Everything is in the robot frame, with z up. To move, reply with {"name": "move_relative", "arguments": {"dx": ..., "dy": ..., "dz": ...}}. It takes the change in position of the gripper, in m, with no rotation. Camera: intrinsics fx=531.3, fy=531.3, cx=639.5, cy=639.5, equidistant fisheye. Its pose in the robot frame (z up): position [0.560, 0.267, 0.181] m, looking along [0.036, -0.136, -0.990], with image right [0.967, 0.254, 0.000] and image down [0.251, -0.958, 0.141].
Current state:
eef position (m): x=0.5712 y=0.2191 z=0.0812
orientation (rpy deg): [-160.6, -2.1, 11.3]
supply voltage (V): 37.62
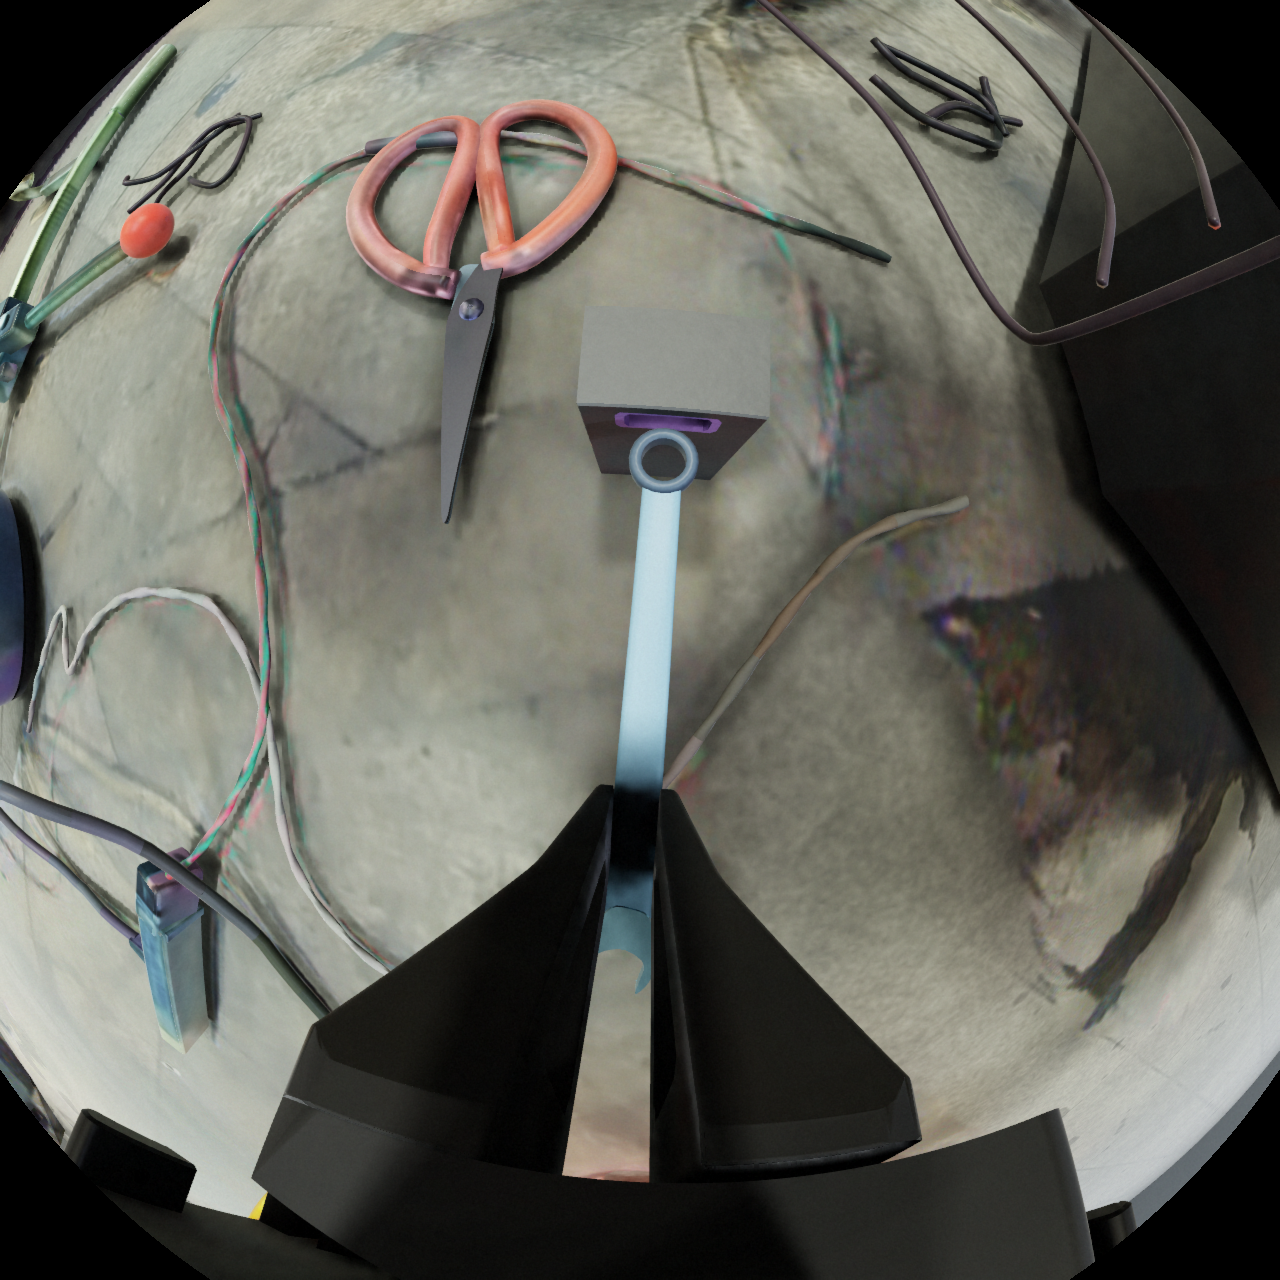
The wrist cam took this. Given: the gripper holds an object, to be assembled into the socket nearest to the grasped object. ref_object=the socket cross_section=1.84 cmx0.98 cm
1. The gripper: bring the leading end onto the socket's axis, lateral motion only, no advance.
{"name": "move_relative", "arguments": {"dx": 0.0004, "dy": 0.0001, "dz": -0.0055}}
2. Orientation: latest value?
[-160.6, -2.1, 11.3]
